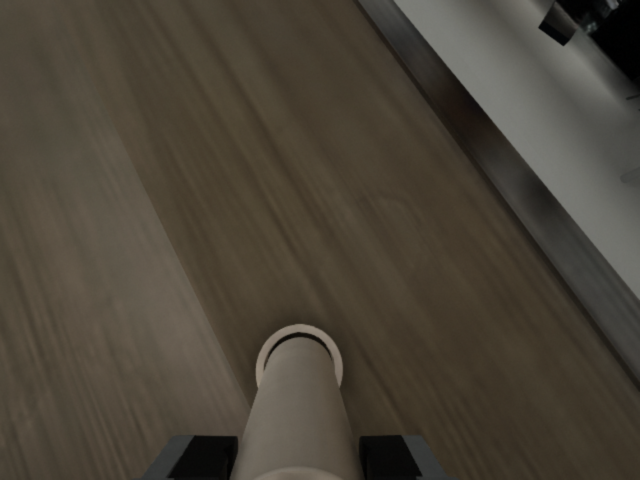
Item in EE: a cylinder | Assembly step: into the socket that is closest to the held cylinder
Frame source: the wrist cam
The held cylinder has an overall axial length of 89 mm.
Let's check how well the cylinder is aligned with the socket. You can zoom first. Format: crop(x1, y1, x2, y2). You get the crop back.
crop(180, 250, 410, 480)
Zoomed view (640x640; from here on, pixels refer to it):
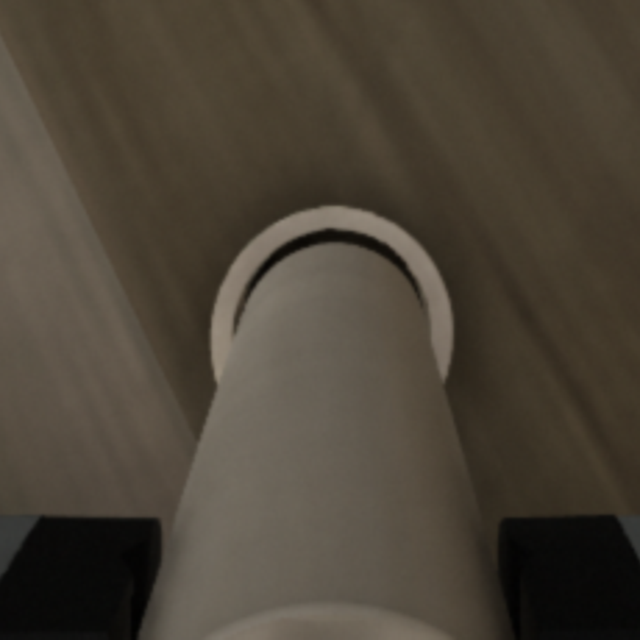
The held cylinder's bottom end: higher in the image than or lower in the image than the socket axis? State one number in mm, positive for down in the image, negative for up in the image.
-0.4
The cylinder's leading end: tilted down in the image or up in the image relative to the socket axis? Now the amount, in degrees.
Up, 13 degrees
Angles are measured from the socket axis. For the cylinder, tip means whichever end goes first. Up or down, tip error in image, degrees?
Up 13°
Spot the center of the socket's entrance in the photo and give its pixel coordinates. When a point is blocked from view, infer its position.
(332, 332)
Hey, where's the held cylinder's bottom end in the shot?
(332, 336)
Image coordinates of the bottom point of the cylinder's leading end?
(331, 432)
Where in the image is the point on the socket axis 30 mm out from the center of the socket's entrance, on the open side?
(331, 362)
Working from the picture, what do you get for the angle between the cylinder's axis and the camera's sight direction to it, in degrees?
20 degrees
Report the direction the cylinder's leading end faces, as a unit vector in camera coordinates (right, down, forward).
[-0.05, 0.04, 1.00]
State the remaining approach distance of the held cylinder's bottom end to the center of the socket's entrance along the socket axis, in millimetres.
Unclear from nearly end-on: probably 0 to 16 mm. A look from the side would settle it.
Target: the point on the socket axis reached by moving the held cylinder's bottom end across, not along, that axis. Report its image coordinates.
(332, 338)
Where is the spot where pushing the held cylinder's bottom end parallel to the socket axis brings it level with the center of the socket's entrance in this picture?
(332, 330)
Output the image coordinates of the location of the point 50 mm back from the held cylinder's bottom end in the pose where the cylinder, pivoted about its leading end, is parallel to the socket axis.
(331, 400)
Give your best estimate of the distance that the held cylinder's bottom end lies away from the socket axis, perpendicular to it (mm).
0.4 mm
